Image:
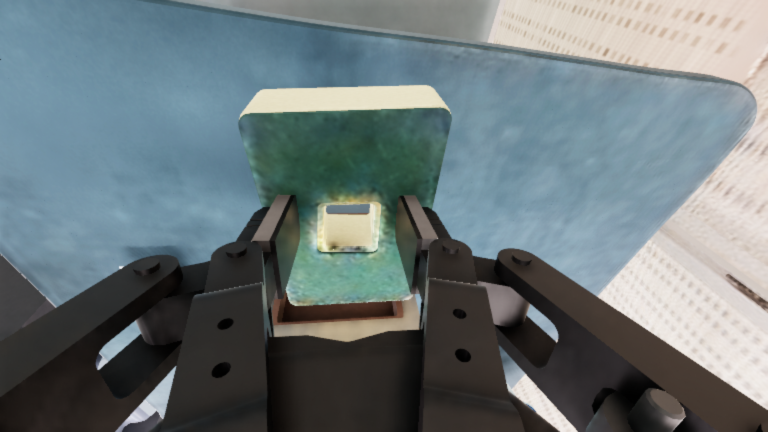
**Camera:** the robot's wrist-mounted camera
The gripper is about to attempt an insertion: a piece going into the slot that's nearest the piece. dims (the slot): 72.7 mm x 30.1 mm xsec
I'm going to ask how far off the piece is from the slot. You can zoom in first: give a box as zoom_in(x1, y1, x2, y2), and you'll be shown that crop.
zoom_in(170, 40, 510, 380)
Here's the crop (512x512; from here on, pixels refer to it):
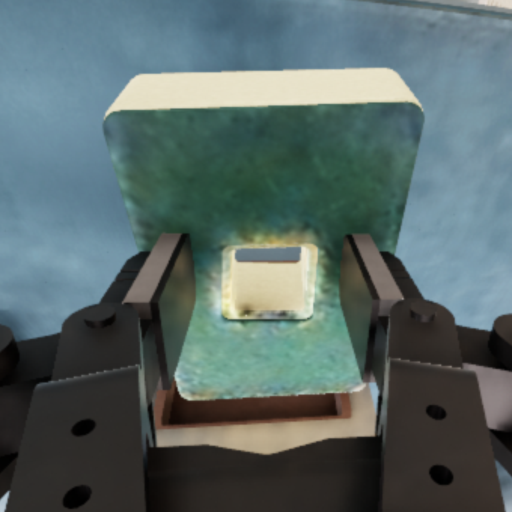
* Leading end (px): (273, 368)
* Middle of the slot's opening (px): (254, 388)
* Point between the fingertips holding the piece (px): (268, 273)
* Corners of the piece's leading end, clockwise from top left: (193, 345), (350, 339), (360, 393), (184, 402)
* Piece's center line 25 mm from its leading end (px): (272, 325)
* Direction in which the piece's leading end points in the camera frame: [-0.05, 0.78, 0.63]
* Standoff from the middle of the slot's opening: 17.1 mm
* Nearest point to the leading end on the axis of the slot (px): (253, 363)
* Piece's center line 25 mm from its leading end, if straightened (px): (274, 324)
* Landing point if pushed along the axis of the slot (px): (273, 393)
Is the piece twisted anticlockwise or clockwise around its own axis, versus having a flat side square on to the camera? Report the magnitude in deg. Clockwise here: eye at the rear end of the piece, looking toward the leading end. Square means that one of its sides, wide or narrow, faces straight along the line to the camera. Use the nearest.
1 deg clockwise
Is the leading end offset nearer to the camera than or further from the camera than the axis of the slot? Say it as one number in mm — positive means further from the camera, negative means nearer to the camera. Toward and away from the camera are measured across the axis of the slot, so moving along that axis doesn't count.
-3.0
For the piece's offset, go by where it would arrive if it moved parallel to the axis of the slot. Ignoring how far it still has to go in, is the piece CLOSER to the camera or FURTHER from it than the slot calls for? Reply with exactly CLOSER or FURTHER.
CLOSER
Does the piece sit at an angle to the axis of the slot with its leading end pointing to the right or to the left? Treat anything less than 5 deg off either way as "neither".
neither
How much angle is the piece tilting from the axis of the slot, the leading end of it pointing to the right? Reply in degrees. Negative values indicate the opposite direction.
1
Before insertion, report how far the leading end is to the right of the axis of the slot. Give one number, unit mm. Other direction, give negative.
8.1
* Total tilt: 1 deg
